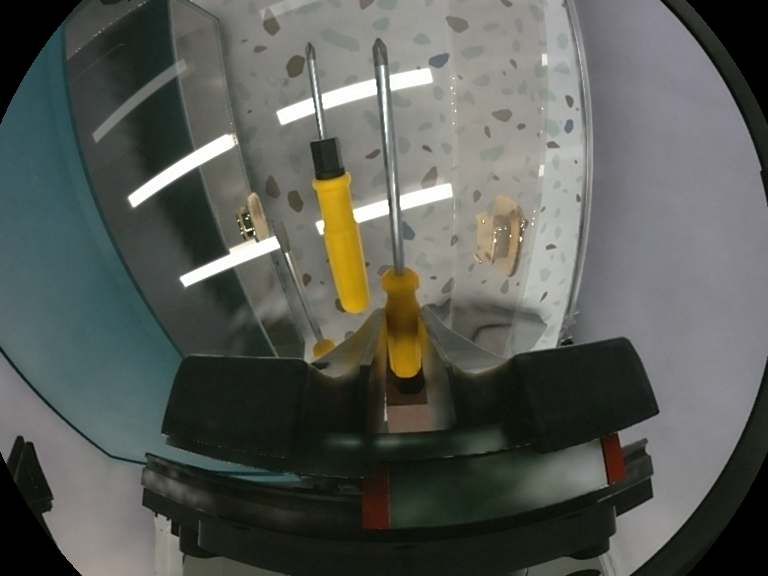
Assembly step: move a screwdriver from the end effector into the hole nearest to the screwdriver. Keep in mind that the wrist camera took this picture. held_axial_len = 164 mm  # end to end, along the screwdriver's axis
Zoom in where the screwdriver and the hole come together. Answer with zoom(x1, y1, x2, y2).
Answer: zoom(320, 270, 460, 410)
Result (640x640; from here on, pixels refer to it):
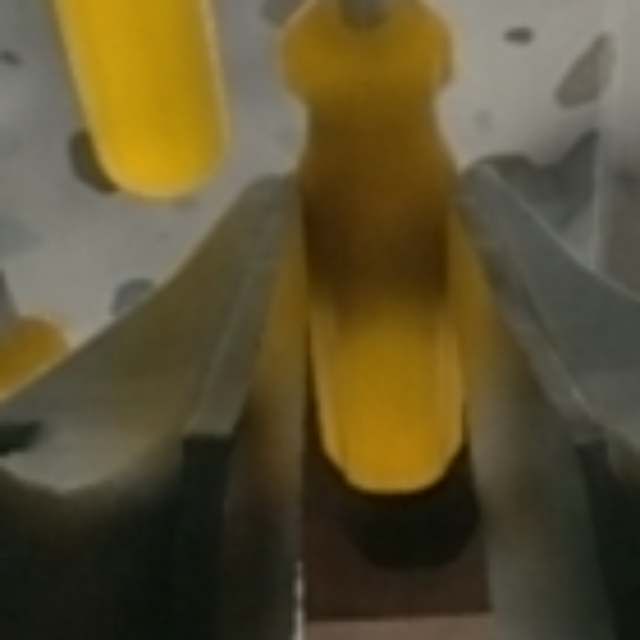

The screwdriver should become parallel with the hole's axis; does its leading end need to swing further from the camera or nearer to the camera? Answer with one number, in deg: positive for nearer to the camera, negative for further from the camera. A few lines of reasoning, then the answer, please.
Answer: Leading end at (393, 445)
50 mm back along its center line: (374, 157)
If it were straight, that would be at (384, 155)
The difference has a component of 2.4 px nearer to the camera
At about 6.06 px/mm, that's 2.4 / 6.06 = 0.4 mm
Its back end leans asin(0.4 / 50) = 0° that way
Answer: 0

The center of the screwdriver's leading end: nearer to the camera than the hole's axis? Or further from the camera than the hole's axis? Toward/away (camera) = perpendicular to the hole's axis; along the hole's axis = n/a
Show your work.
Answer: Leading end at (393, 445), hole at (410, 512)
Gap along the axis ≈ 4.9 mm
Pushed straight in, it lands at (394, 467)
Its miss has a component of 45.5 px further from the camera
Scale that way ≈ 6.04 px/mm
Offset = 45.5 / 6.04 = 7.5 mm
Answer: further

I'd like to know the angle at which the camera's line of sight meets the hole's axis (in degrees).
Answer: 35°

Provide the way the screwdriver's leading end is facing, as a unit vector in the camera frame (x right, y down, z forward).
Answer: [0.09, 0.80, 0.60]

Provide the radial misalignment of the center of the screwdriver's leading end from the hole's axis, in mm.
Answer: 7.8 mm
